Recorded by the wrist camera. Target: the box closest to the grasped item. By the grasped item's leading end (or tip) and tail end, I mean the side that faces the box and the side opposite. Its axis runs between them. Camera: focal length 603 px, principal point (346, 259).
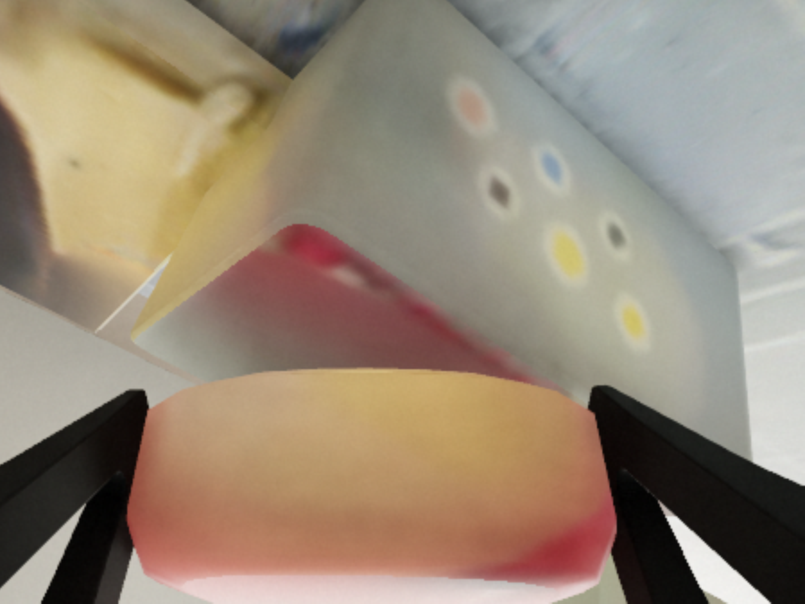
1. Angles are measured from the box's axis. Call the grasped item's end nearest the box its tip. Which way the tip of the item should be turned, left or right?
It should be turned to the right.
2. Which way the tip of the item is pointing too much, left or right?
It points too much to the left.
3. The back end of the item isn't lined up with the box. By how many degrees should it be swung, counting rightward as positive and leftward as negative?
-15°
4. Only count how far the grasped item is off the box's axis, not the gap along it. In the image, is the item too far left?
Yes
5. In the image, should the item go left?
No
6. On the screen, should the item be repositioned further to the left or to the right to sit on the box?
It should be repositioned further to the right.
